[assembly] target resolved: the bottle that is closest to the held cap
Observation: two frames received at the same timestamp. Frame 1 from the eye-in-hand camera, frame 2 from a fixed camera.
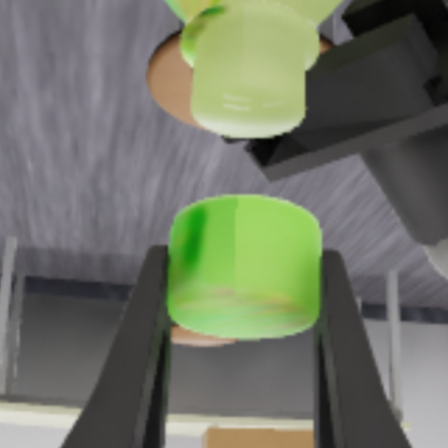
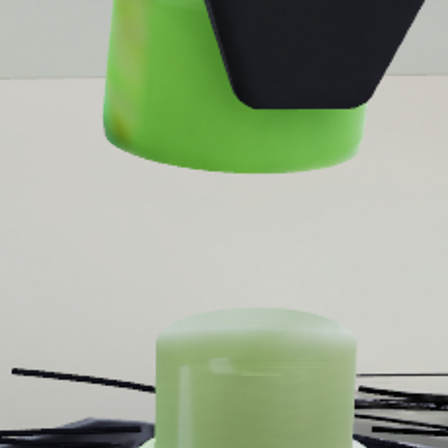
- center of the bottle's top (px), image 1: [248, 111]
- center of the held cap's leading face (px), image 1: [246, 229]
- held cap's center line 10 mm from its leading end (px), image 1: [244, 276]
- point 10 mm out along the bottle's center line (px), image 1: [247, 153]
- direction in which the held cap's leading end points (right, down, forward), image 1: [0.03, -0.93, 0.37]
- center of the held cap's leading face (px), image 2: [231, 138]
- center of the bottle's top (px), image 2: [256, 340]
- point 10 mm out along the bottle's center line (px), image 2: [257, 262]
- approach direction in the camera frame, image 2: [0.02, 0.90, 0.43]
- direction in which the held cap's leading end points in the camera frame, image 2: [-0.04, 0.91, 0.41]
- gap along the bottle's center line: 25.3 mm
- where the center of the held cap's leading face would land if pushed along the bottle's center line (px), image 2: [229, 343]
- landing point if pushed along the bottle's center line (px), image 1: [247, 119]

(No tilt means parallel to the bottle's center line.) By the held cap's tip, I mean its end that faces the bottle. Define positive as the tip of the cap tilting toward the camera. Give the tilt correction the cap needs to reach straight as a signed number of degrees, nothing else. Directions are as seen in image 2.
-2

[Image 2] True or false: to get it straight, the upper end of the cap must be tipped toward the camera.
True

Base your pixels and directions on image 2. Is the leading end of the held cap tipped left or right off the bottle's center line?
left

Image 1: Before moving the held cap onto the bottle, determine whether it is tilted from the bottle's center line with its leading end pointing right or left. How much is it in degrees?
1 degree right
